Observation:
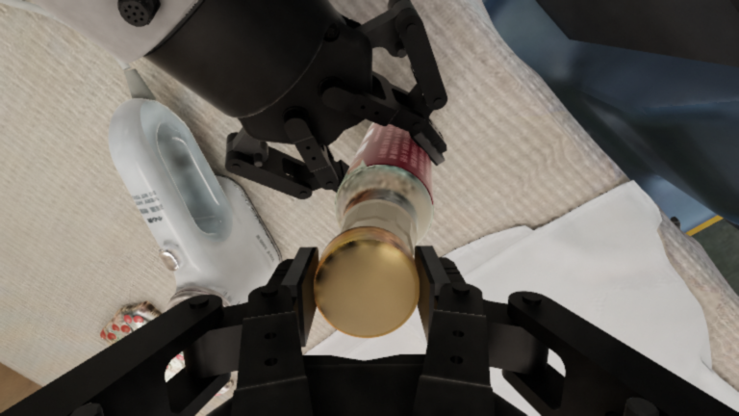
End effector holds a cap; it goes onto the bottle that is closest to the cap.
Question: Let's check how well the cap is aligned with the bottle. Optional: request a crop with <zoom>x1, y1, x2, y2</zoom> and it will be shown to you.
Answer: <zoom>280, 180, 450, 350</zoom>
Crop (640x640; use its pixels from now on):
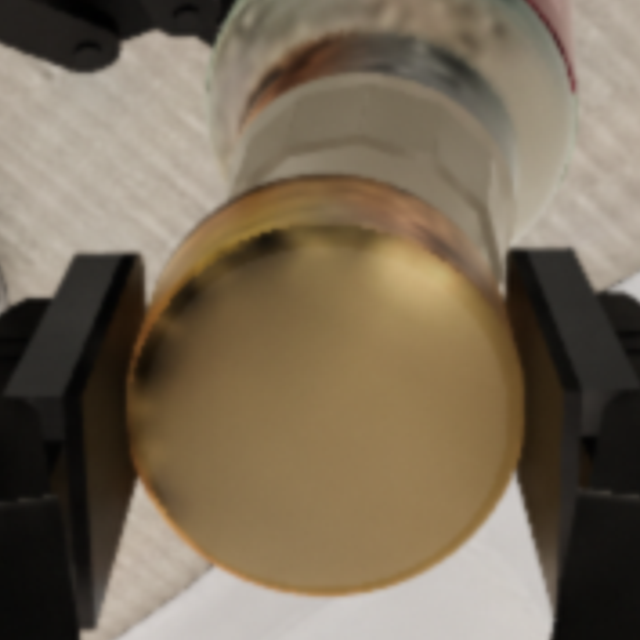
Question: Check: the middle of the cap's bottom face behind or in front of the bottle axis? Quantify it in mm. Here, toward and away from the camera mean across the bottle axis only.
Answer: behind, 2.3 mm
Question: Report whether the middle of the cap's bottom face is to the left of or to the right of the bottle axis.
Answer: left
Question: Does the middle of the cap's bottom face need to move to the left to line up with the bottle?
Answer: no
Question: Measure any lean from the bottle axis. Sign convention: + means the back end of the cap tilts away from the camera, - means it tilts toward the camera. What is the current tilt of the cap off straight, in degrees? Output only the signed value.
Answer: -15
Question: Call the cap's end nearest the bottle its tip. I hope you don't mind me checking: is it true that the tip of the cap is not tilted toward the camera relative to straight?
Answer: Yes
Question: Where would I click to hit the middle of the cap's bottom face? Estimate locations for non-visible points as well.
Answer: (327,348)
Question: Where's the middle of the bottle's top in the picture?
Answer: (356,263)
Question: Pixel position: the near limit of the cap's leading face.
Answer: (358,174)
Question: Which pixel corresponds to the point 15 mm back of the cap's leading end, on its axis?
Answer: (325,405)
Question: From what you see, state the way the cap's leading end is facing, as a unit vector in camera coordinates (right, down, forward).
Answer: [0.00, -0.22, 0.98]
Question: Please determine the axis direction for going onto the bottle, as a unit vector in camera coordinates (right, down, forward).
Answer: [0.12, -0.45, 0.89]
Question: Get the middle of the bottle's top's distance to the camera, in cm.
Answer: 17.3 cm
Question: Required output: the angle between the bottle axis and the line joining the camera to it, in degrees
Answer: 33 deg
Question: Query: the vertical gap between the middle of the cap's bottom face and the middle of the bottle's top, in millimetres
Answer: 14.6 mm
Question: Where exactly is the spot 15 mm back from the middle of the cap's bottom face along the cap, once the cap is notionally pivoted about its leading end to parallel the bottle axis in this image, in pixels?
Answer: (308,436)
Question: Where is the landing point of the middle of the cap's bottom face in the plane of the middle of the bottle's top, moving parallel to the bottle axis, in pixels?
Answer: (342,276)
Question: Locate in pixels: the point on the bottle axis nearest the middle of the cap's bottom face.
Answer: (342,334)
